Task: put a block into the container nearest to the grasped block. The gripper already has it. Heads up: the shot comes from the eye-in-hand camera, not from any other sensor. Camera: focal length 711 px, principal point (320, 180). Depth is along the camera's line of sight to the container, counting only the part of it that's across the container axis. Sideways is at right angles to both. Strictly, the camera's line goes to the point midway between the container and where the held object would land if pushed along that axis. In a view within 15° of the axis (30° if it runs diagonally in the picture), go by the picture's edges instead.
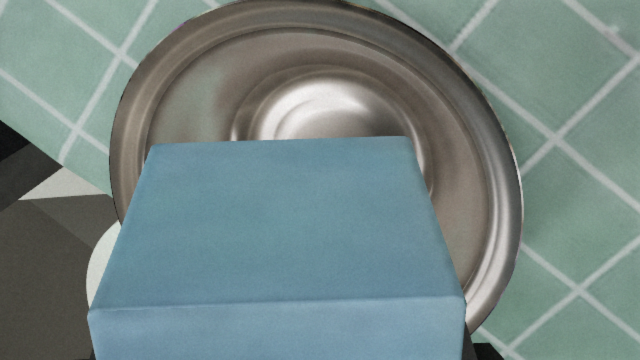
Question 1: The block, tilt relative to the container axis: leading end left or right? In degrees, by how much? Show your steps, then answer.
Leading end at (285, 251)
30 mm back along its center line: (284, 319)
If it were straight, that would be at (251, 312)
The difference has a component of 32.2 px right
At about 4.05 px/mm, that's 32.2 / 4.05 = 8.0 mm
Its tail end leans asin(8.0 / 30) = 15° that way, so its leading end points left
So: left, 15°

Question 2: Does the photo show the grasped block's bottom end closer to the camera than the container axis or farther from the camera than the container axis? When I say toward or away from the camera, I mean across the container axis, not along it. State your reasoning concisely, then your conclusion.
Leading end at (285, 251), container at (303, 211)
Gap along the axis ≈ 26.1 mm
Pushed straight in, it lands at (308, 209)
Its miss has a component of 4.0 px closer to the camera
Scale that way ≈ 2.7 px/mm
Offset = 4.0 / 2.7 = 1.5 mm
So: closer

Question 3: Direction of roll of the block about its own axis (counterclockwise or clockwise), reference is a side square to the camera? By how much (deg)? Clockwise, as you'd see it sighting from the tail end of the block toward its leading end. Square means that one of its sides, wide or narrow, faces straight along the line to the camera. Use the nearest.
counterclockwise, 3°

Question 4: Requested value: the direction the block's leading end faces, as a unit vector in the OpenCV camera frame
[-0.04, -0.47, 0.88]

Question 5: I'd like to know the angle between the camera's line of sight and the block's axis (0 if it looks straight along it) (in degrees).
34°
